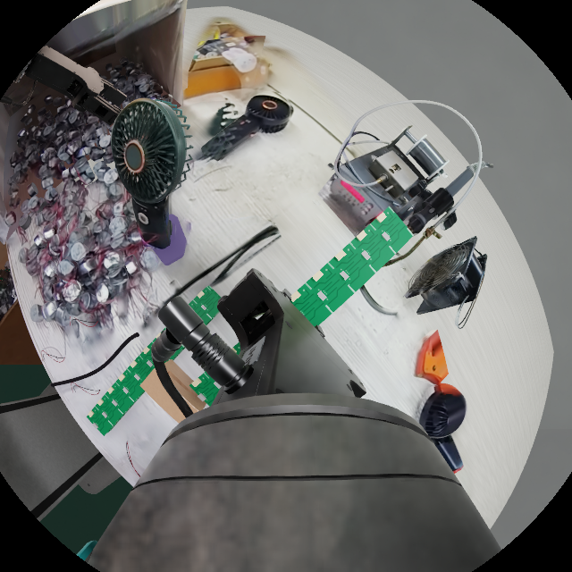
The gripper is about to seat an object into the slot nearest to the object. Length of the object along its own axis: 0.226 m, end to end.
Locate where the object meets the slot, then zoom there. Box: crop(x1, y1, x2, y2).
crop(140, 330, 240, 430)
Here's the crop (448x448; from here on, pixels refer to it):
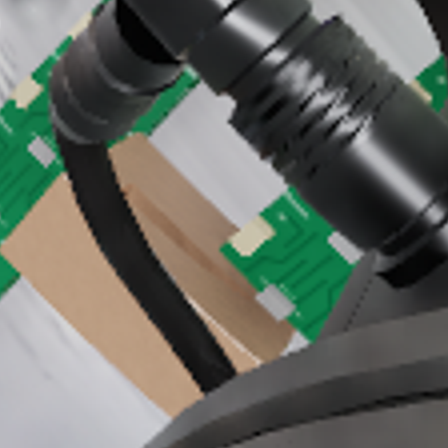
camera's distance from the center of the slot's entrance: 22.2 cm
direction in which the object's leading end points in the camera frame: [-0.74, 0.67, 0.08]
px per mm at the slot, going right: 5.0
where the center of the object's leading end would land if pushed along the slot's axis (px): (261, 316)
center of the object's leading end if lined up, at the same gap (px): (196, 236)
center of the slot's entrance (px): (186, 246)
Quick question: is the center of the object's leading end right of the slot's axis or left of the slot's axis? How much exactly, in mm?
right, 20.2 mm
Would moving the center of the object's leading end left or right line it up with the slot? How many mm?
left, 20.2 mm
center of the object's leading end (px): (270, 306)
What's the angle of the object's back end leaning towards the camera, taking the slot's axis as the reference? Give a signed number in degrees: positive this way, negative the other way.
+13
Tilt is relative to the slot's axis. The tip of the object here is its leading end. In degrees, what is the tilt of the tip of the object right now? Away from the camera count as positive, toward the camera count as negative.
+13°
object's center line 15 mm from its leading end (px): (316, 269)
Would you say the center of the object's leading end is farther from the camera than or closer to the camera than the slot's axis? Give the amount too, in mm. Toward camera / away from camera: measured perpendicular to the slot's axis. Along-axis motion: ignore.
farther, 0.2 mm
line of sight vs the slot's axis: 63 degrees
